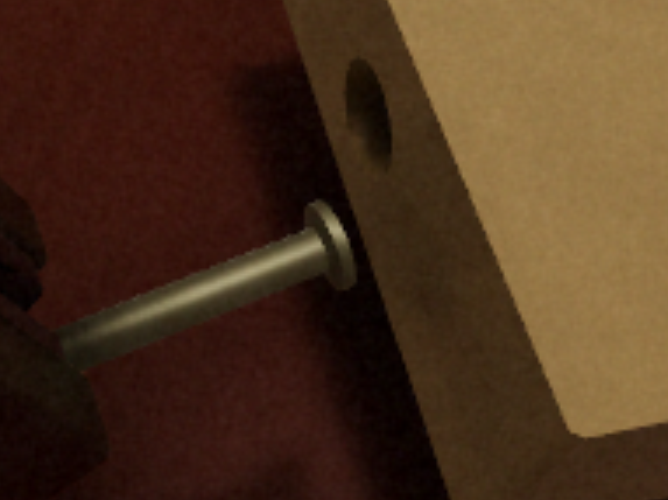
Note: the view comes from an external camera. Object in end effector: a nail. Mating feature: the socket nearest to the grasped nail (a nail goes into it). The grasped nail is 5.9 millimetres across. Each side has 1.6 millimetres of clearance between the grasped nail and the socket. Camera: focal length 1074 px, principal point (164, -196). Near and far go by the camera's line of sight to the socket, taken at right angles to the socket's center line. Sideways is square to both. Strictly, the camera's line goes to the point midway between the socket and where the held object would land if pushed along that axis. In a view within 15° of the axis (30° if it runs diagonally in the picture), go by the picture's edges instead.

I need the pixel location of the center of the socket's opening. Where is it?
(366, 117)
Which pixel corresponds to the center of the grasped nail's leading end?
(335, 242)
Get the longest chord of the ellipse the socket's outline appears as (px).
124
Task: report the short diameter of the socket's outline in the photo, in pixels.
42
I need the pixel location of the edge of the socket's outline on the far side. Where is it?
(347, 123)
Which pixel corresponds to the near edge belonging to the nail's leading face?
(348, 243)
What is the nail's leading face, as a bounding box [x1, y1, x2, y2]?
[315, 200, 356, 285]
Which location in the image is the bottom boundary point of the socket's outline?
(379, 181)
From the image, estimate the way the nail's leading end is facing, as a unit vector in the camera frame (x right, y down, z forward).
[0.93, -0.25, 0.26]
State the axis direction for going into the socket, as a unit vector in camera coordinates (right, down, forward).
[0.98, -0.07, 0.20]
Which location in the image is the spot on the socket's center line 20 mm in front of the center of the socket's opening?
(107, 152)
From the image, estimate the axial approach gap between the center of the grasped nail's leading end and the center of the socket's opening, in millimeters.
5.0
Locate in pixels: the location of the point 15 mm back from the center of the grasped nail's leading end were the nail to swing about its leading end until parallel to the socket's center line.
(126, 276)
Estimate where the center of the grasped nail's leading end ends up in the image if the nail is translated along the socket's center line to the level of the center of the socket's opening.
(401, 232)
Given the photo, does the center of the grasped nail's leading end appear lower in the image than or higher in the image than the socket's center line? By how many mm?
8.2 mm lower
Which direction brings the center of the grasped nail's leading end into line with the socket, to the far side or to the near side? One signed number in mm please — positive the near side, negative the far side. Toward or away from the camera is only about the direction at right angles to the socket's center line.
-2.5
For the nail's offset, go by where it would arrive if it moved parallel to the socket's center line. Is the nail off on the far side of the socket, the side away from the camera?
No
